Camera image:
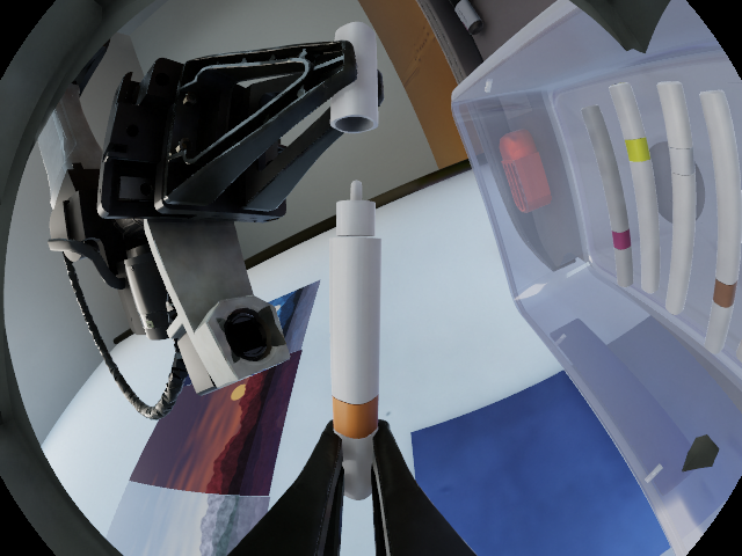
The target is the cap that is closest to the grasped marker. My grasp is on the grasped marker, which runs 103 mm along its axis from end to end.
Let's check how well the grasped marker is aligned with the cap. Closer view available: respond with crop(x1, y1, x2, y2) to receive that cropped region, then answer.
crop(210, 60, 530, 380)
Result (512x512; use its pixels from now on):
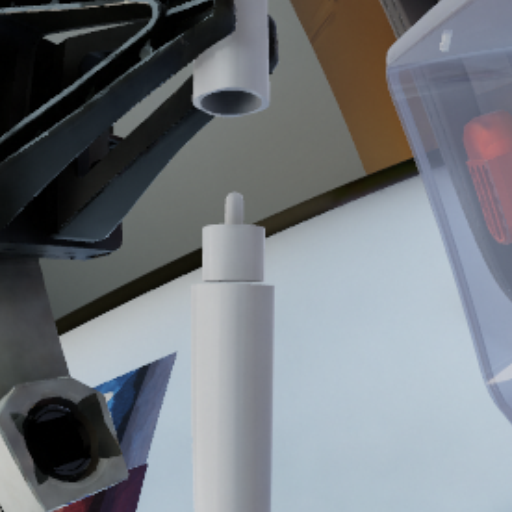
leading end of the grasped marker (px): [234, 192]
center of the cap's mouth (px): [231, 103]
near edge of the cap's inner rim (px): [231, 89]
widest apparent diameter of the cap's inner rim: 62 px
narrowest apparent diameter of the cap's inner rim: 24 px
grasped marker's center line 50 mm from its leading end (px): [233, 482]
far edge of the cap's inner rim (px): [231, 114]

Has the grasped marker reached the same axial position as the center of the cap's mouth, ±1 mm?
no
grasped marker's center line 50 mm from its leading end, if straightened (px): [238, 482]
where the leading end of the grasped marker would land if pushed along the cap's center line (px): [234, 97]

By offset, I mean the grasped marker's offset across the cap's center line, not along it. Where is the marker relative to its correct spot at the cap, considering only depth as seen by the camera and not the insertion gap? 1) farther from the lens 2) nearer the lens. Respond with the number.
2

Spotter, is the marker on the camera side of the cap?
Yes

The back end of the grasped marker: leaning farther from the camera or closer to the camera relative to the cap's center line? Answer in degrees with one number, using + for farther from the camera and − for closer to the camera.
0
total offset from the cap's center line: 0.25 cm
